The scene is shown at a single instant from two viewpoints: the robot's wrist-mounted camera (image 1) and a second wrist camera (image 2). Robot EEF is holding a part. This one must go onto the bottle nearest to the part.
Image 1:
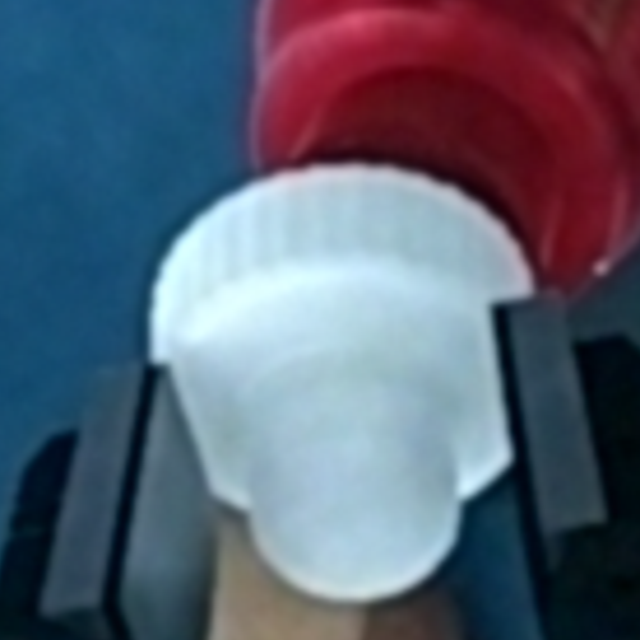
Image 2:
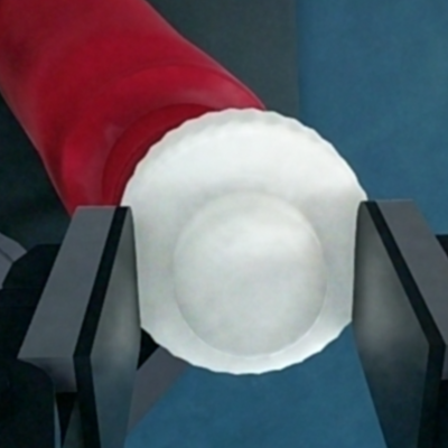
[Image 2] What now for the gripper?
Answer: Tilt the part's back end 15 degrees right and 8 degrees down in the image, pivoting on its leading end. Move the part 0.003 m left. Then guide it straight on.
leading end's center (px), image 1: [344, 313]
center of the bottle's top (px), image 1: [406, 242]
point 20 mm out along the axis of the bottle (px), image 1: [358, 358]
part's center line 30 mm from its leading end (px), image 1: [356, 541]
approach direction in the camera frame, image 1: [0.23, -0.59, 0.77]
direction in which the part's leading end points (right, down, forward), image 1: [-0.06, -0.68, 0.73]
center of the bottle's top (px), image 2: [200, 205]
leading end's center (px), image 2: [242, 231]
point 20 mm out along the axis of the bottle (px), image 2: [235, 249]
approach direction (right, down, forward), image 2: [-0.33, -0.38, 0.86]
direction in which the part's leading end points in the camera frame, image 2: [-0.06, -0.26, 0.96]
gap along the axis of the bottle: 0.013 m
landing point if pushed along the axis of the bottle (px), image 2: [219, 204]
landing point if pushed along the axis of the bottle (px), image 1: [375, 241]
